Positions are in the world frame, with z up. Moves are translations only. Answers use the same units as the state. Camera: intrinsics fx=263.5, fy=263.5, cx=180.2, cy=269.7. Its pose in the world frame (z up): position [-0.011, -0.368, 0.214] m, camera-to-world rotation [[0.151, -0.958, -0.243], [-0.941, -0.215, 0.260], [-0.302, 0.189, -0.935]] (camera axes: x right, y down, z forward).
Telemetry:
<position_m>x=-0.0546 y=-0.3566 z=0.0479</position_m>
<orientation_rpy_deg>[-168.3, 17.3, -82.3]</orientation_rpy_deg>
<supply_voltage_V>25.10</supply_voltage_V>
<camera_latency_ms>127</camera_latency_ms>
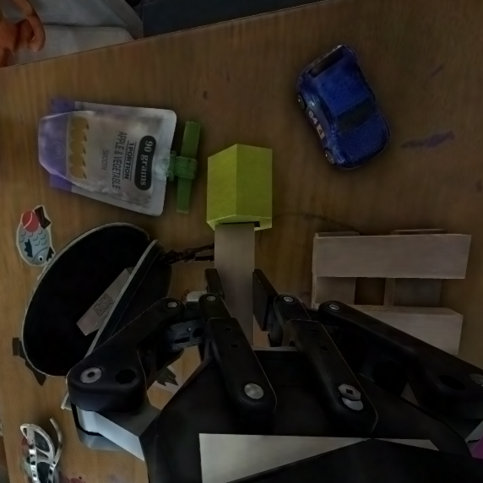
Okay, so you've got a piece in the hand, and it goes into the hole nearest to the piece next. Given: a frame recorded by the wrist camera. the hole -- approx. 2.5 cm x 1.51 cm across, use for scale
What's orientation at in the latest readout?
[-168.3, 17.3, -82.3]
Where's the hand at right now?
x=-0.0546 y=-0.3566 z=0.0479
